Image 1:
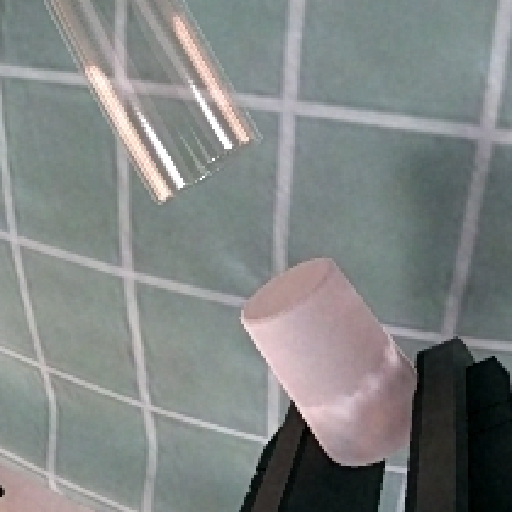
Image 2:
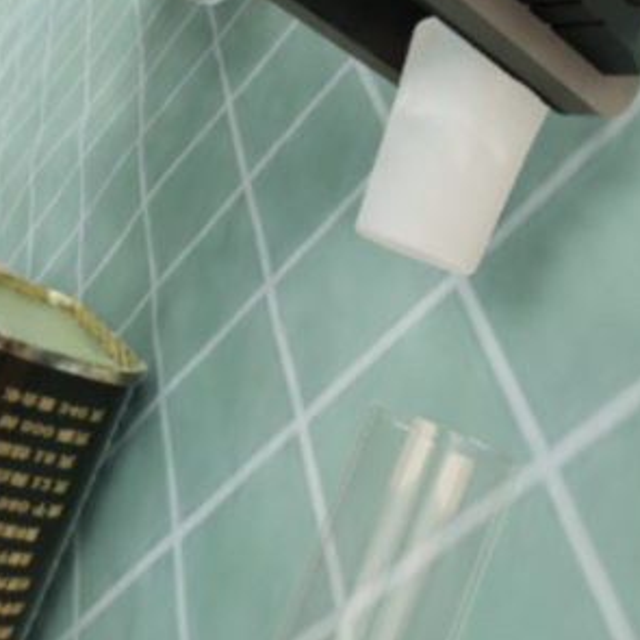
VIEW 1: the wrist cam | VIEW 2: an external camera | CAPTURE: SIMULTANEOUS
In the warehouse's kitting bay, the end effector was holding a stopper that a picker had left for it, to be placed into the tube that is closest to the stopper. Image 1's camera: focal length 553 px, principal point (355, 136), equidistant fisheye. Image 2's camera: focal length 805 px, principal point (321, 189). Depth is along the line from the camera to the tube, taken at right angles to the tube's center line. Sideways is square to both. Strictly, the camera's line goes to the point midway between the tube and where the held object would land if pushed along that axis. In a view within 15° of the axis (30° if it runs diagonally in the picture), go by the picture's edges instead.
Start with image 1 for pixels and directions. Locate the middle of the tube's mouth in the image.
(209, 170)
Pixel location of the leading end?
(285, 287)
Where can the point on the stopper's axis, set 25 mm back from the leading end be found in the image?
(370, 409)
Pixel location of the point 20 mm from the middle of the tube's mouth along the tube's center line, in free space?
(275, 274)
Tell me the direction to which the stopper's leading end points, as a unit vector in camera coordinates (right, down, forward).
[-0.50, -0.86, -0.15]
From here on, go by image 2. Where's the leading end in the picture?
(412, 253)
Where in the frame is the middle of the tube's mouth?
(445, 432)
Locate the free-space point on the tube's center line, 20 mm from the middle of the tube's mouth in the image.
(504, 281)
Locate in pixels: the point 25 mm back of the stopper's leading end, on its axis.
(481, 71)
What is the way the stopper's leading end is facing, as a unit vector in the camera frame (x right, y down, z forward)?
[-0.37, 0.92, -0.10]
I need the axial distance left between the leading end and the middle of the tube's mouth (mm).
18.7 mm
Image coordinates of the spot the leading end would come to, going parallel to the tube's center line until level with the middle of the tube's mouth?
(355, 394)
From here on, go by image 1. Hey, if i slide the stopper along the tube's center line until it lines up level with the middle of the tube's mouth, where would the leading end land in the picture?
(214, 176)
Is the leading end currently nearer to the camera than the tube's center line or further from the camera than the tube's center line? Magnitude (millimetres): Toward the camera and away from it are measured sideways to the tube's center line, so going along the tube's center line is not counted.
Nearer, 12.1 mm
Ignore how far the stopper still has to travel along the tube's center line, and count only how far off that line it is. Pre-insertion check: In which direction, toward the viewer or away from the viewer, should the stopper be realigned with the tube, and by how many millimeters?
Away from the viewer, 12.1 mm
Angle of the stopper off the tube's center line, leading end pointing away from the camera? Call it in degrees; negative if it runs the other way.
1
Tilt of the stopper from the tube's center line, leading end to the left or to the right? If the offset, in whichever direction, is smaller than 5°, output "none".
none
